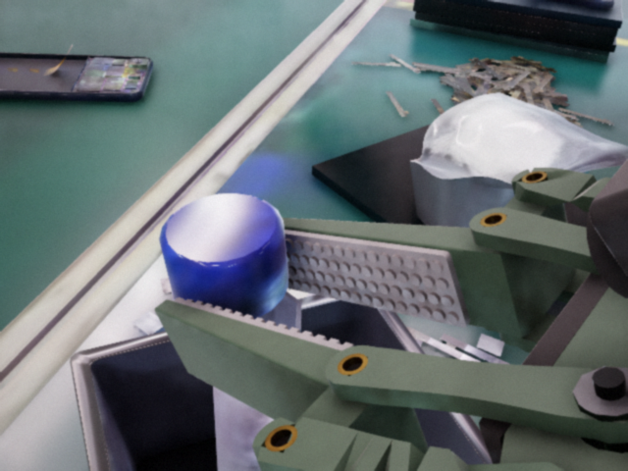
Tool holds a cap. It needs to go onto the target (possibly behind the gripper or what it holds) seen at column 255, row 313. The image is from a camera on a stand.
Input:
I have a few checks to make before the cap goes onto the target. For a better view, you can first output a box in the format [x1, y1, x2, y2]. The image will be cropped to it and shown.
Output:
[130, 190, 340, 400]
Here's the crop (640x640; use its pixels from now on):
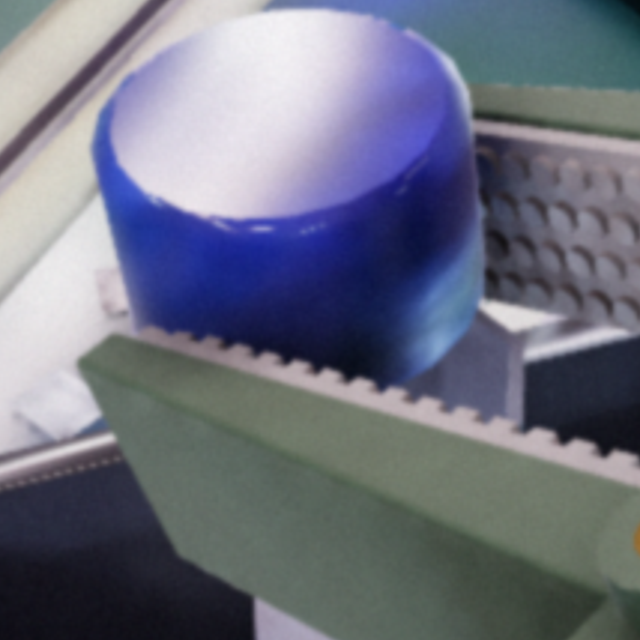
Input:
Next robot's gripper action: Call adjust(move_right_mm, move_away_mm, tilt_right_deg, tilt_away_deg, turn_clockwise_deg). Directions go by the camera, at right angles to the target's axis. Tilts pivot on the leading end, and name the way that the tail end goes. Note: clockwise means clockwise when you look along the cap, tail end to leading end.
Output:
adjust(6.9, -8.8, 6, 2, 0)
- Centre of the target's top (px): (382, 375)
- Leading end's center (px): (309, 283)
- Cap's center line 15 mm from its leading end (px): (288, 164)
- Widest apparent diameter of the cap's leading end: 355 px
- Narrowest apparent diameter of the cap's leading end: 237 px
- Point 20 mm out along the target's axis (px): (382, 211)
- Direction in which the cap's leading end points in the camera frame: [0.05, 0.77, 0.63]
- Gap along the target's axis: 4.1 mm
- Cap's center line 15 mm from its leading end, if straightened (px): (305, 160)
